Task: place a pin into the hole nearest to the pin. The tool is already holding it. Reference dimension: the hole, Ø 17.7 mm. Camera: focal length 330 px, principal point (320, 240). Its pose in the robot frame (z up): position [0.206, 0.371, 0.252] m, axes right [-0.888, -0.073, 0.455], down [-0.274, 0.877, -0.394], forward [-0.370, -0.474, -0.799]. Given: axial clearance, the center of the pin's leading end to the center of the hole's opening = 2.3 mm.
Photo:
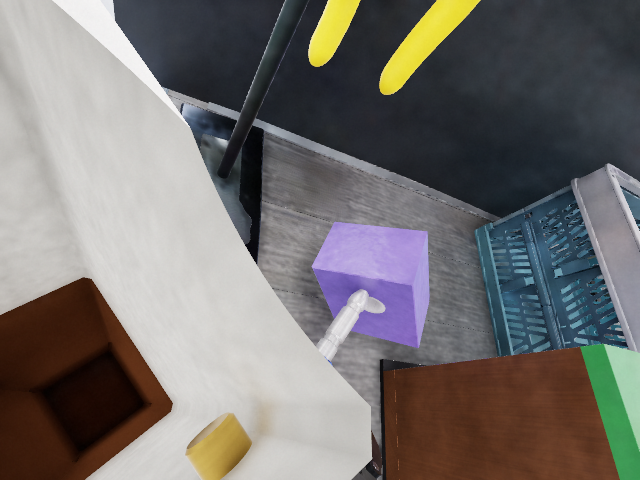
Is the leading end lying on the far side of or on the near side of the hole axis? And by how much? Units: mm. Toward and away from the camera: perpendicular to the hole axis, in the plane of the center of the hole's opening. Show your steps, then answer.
Leading end at (364, 292), hole at (370, 304)
Gap along the axis ≈ 2.3 mm
Pushed straight in, it lands at (365, 289)
Its miss has a component of 12.1 px to the near side
Scale that way ≈ 0.71 px/mm
Offset = 12.1 / 0.71 = 17.0 mm
Answer: 17.0 mm to the near side

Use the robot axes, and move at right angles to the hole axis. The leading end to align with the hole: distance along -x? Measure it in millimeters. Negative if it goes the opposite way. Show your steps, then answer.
Move right ≈ 6.8 mm, along [-0.84, 0.31, 0.44]
Move to the far side ≈ 17.1 mm, along [-0.42, 0.15, -0.90]
x: 6.8 × -0.84 + 17.1 × -0.42 = -12.9 mm
Answer: 12.9

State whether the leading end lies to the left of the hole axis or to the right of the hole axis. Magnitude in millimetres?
6.8 mm left

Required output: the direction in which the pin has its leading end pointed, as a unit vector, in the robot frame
[-0.52, -0.85, 0.07]

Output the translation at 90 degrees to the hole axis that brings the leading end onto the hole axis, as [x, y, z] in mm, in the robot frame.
[-12.8, 4.7, -12.3]

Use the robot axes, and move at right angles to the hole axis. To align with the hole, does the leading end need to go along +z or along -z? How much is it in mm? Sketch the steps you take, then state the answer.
Move right ≈ 6.8 mm, along [-0.84, 0.31, 0.44]
Move to the far side ≈ 17.1 mm, along [-0.42, 0.15, -0.90]
z: 6.8 × 0.44 + 17.1 × -0.9 = -12.4 mm
Answer: 12.4 mm -z

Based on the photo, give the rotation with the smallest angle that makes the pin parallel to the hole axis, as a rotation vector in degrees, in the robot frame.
[4, -1, 11]

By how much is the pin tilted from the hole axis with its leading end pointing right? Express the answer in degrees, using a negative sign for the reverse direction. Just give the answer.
12

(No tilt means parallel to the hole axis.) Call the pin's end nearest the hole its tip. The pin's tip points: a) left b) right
b

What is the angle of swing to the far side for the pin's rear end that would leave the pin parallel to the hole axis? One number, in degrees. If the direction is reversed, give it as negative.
1
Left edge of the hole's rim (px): (358, 300)
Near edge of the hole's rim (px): (372, 299)
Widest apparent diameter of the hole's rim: 25 px
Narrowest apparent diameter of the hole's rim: 12 px
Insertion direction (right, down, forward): [0.38, -0.73, 0.57]
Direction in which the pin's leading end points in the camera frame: [0.55, -0.63, 0.54]
